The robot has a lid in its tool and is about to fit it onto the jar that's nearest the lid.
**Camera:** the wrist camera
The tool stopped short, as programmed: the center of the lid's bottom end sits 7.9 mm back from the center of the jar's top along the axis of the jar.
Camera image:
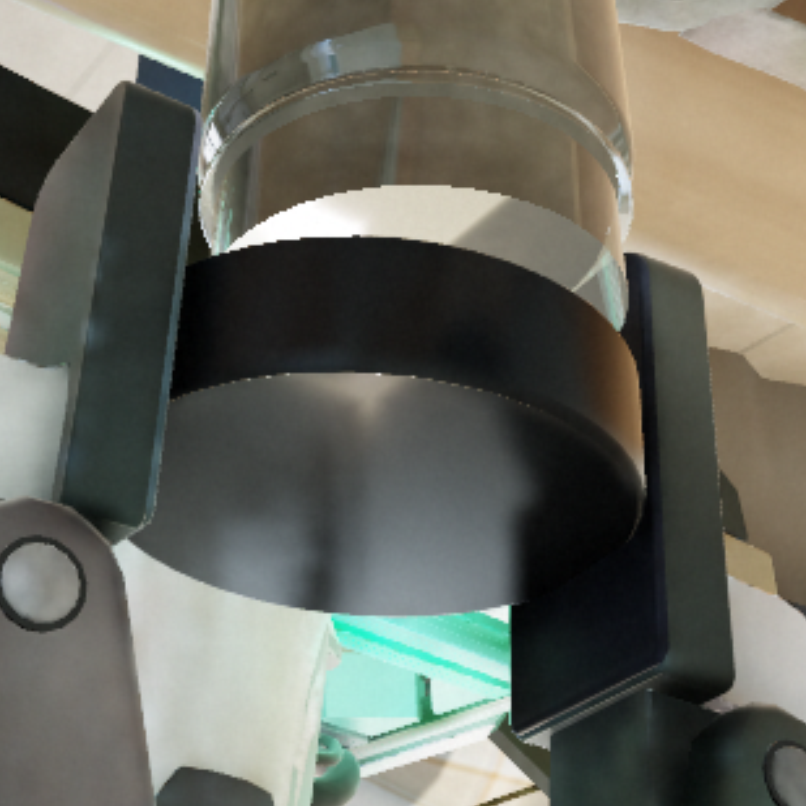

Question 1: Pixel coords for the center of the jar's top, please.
(414, 310)

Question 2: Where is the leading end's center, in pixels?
(367, 386)

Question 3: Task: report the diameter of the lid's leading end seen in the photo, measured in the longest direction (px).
534

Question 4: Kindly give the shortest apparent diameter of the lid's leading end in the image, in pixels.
272

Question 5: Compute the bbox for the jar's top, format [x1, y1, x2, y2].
[211, 186, 628, 410]

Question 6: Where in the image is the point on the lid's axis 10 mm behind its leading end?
(362, 499)

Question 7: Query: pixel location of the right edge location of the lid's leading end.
(636, 396)

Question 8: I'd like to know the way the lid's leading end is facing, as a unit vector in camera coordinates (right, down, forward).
[0.08, -0.77, 0.64]

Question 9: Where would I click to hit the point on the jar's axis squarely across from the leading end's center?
(416, 391)

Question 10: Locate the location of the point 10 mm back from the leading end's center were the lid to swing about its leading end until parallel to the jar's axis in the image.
(366, 499)

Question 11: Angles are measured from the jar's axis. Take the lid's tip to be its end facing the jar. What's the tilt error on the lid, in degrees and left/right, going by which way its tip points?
1.5° right

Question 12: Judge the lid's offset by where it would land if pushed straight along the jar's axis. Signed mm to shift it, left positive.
-4.0 mm

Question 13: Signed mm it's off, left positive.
4.0 mm

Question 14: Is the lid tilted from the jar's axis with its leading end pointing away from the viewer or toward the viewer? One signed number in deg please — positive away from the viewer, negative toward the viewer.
0.6
